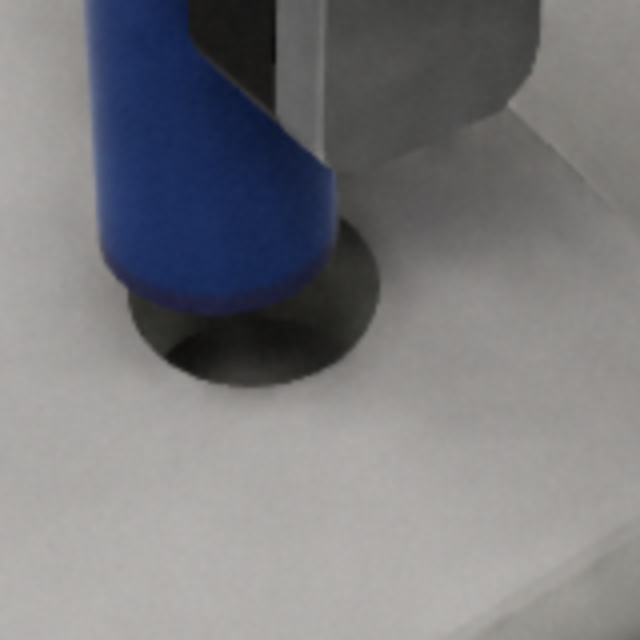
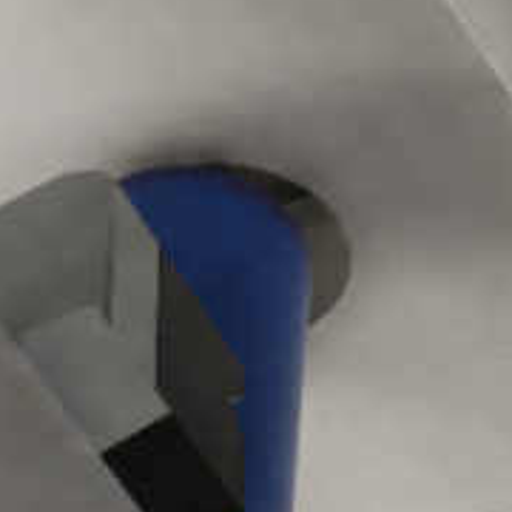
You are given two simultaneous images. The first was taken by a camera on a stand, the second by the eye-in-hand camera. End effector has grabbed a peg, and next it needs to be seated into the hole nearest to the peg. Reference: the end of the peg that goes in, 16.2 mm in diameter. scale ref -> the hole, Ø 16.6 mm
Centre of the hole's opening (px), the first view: (253, 287)
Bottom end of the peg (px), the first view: (218, 236)
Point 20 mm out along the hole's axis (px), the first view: (244, 97)
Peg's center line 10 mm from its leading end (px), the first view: (211, 127)
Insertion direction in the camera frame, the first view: [0.01, 0.59, 0.81]
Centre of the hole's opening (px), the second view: (224, 258)
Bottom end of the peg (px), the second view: (189, 261)
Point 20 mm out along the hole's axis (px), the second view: (200, 481)
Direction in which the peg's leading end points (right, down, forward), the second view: [0.05, -0.64, 0.77]
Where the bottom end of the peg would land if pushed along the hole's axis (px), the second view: (193, 230)
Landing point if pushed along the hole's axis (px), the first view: (219, 263)

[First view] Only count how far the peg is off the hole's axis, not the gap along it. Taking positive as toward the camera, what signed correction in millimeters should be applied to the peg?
+2.3 mm

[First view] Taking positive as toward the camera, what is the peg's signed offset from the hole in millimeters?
-2.3 mm

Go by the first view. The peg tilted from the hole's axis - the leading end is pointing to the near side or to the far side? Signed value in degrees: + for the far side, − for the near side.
-7

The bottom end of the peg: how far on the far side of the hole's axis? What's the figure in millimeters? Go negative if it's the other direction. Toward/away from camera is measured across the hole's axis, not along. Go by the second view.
-2.2

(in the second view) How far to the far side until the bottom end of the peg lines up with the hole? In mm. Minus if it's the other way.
2.2
